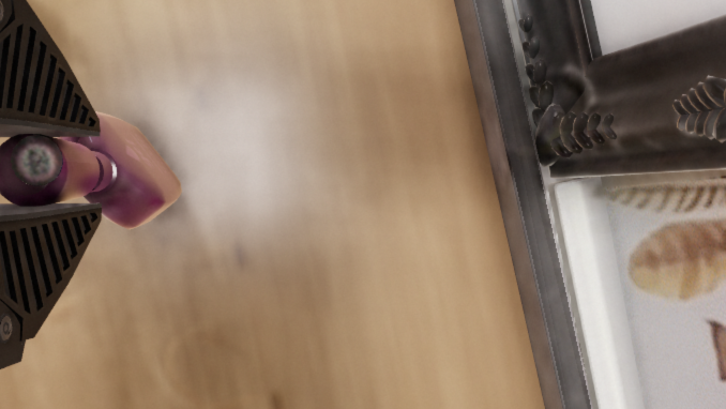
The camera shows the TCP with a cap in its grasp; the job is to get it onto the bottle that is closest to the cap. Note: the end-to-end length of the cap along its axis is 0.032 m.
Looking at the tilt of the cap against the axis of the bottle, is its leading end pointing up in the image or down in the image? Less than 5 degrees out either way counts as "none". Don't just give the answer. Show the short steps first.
Leading end at (71, 170)
30 mm back along its center line: (28, 170)
If it were straight, that would be at (27, 172)
The difference has a component of 2.4 px up in the image
At about 4.31 px/mm, that's 2.4 / 4.31 = 0.6 mm
Its tail end leans asin(0.6 / 30) = 1° that way, so its leading end points down in the image
Answer: none
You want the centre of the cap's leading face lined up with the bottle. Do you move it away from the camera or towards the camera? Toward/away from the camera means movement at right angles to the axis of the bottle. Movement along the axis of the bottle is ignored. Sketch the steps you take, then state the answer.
Leading end at (71, 170), bottle at (82, 172)
Gap along the axis ≈ 2.9 mm
Pushed straight on, it lands at (75, 170)
Its miss has a component of 6.9 px away from the camera
Scale that way ≈ 3.72 px/mm
Offset = 6.9 / 3.72 = 1.9 mm
Answer: towards
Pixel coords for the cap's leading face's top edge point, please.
(69, 142)
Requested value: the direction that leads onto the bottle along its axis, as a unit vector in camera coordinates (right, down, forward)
[-0.04, -0.06, 1.00]
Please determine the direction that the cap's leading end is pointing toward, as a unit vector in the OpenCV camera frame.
[-0.05, -0.04, 1.00]
